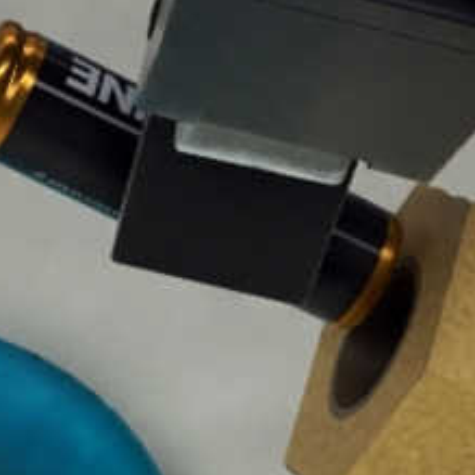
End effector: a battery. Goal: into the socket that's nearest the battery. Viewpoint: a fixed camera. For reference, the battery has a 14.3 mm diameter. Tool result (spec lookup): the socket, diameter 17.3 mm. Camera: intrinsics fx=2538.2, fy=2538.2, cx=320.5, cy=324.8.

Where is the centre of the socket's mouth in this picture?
(373, 337)

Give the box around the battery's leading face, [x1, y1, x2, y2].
[341, 217, 407, 333]

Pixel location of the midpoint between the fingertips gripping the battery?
(223, 199)

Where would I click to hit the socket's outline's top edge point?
(407, 265)

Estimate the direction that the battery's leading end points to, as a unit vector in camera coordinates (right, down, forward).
[0.86, 0.42, 0.28]

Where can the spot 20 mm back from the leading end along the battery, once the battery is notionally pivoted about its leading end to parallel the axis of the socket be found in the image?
(213, 199)

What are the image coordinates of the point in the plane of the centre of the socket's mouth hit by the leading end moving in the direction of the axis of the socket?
(387, 281)

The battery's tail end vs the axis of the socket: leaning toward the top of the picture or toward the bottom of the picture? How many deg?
1° up

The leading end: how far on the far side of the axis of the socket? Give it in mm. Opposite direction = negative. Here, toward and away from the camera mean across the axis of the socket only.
4

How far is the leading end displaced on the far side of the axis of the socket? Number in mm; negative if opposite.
4

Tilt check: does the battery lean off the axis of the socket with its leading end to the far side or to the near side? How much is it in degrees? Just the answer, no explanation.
0°

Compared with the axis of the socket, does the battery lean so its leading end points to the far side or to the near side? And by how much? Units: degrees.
0°
